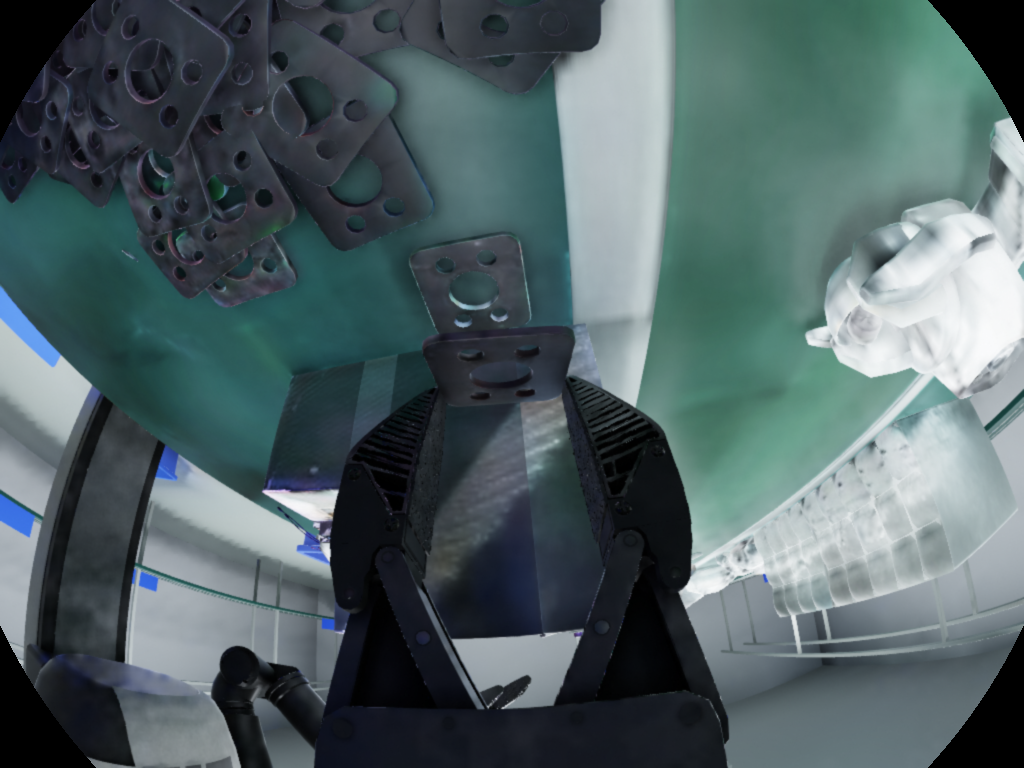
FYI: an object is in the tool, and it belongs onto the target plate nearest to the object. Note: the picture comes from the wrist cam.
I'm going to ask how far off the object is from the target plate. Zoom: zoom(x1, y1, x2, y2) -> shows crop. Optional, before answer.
zoom(370, 200, 680, 510)
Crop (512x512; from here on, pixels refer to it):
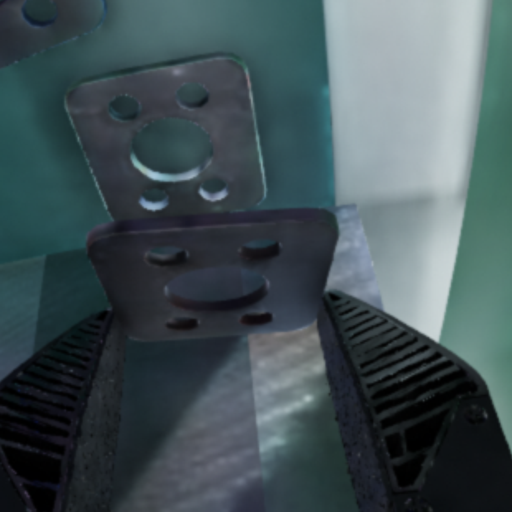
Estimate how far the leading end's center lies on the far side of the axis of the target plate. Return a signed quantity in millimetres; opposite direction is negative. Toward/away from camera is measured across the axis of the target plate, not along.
-5.7
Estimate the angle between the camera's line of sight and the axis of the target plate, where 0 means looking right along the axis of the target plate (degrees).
40
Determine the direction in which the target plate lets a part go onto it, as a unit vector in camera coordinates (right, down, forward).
[-0.07, -0.80, 0.59]
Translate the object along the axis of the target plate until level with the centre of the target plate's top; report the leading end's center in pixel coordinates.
(205, 134)
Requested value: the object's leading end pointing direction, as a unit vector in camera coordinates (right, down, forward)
[-0.07, -0.91, 0.40]
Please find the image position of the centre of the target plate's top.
(171, 151)
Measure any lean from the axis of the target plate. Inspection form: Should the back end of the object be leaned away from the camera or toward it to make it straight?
The back end should be leaned 13° toward the camera.
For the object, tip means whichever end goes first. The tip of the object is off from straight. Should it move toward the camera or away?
away
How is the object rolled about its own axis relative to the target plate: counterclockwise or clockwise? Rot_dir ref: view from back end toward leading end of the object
Clockwise
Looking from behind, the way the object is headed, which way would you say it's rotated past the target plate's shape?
Clockwise.
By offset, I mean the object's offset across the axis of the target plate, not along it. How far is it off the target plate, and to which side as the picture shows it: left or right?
10.1 mm to the right
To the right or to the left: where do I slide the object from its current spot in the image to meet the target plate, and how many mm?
To the left, 10.1 mm
